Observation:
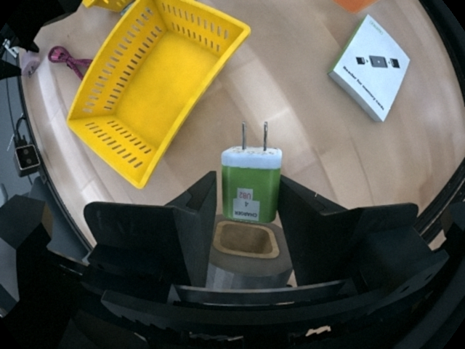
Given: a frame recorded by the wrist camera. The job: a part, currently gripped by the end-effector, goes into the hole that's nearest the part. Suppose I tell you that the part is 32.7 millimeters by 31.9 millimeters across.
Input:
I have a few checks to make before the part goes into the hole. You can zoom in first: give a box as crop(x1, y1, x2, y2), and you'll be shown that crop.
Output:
crop(120, 90, 310, 280)
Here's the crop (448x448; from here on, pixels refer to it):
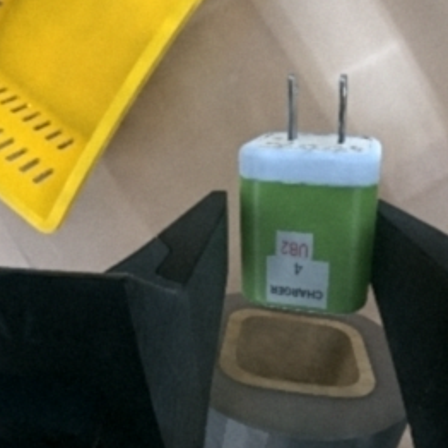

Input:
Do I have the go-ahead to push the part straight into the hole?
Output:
Not yet. Swing the part's tail end 8 deg right and 5 deg farther from the camera, pivoting on its leading end. Twist it 13 deg counterclockwise, as seen from its tail end. Then guide it straight in.

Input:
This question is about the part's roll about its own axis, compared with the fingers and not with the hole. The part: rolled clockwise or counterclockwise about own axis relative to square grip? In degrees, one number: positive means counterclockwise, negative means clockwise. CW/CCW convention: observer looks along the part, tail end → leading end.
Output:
-14

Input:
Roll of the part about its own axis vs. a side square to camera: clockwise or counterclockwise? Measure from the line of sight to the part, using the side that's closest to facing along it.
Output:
Clockwise
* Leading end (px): (309, 285)
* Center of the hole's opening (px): (297, 348)
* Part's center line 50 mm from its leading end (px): (315, 98)

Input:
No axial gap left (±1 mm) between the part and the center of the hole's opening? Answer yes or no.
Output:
No
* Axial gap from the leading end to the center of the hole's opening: 2.06 cm
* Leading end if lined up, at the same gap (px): (311, 285)
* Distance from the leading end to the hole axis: 0.08 cm
